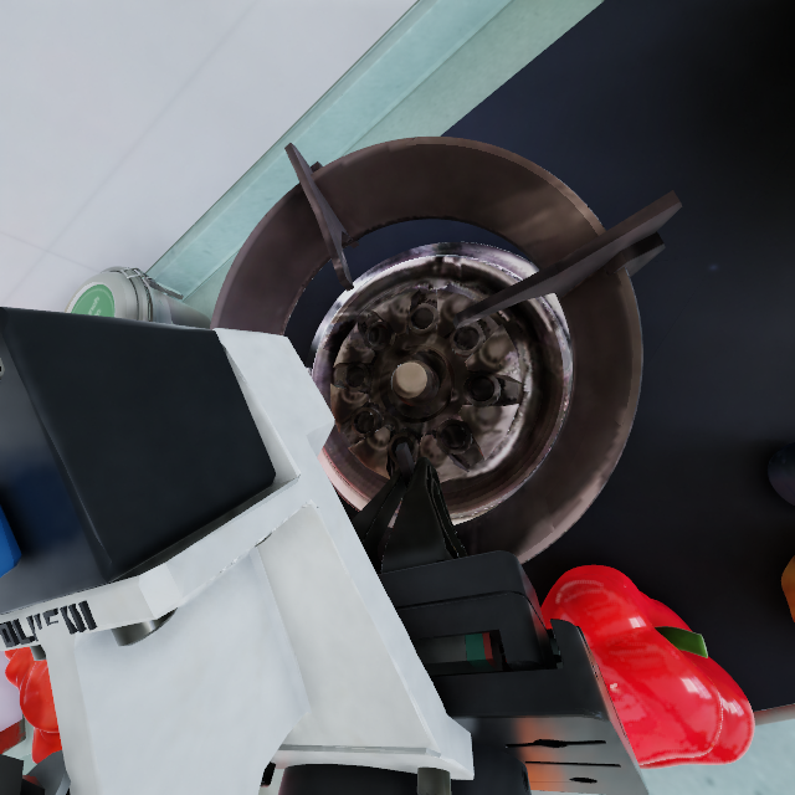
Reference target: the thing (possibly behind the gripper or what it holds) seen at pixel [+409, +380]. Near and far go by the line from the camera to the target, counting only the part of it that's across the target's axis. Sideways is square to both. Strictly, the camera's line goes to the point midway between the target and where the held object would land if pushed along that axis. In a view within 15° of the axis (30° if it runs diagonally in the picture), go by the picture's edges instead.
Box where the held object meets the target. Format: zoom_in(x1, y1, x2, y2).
zoom_in(230, 210, 680, 660)
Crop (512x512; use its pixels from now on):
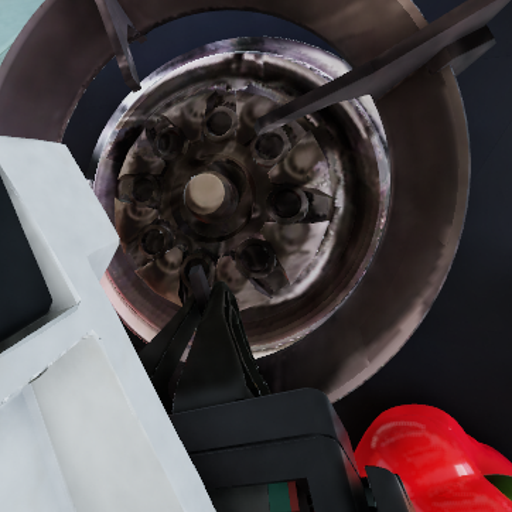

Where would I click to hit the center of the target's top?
(204, 193)

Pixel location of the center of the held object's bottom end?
(195, 185)

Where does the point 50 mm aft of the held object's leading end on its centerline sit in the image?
(157, 170)

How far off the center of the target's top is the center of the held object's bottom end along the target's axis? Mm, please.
10 mm

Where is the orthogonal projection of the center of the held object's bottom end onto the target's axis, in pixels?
(198, 190)

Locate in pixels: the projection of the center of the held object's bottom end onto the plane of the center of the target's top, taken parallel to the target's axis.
(200, 188)

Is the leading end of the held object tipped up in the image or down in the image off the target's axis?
Up

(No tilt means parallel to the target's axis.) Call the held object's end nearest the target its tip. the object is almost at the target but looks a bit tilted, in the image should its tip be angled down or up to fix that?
its tip should be angled down.

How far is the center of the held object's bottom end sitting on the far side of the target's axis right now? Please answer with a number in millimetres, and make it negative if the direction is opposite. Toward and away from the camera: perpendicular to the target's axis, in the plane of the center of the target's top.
4

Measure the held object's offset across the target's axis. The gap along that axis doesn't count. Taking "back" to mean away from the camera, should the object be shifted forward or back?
forward
